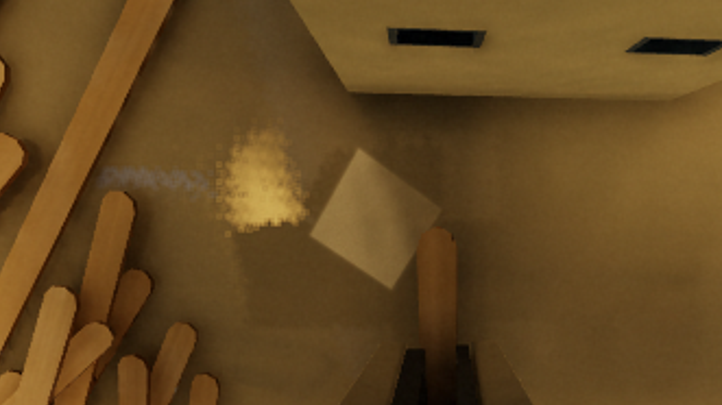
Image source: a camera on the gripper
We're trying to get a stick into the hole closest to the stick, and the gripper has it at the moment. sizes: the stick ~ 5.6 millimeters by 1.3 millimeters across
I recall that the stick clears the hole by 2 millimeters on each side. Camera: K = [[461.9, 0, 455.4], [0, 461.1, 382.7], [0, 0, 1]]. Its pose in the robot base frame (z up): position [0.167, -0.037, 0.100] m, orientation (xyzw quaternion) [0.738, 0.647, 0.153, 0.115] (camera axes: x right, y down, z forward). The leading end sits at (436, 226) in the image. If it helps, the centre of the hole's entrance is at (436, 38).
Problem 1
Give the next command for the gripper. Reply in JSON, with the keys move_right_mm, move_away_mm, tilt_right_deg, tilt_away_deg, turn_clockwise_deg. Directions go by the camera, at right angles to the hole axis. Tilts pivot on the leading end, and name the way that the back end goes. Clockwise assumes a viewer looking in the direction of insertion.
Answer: {"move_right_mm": 0.1, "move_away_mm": -0.4, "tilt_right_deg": -1, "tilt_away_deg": 0, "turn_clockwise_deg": 15}
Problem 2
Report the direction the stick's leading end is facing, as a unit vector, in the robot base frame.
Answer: [-0.99, 0.11, 0.01]
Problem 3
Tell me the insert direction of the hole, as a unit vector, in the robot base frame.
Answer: [-0.99, 0.13, 0.00]
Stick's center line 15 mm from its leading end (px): (438, 330)
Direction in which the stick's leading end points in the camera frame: [0.00, -0.93, -0.38]
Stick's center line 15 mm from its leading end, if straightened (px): (437, 330)
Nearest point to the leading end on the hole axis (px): (437, 226)
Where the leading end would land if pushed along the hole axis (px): (435, 39)
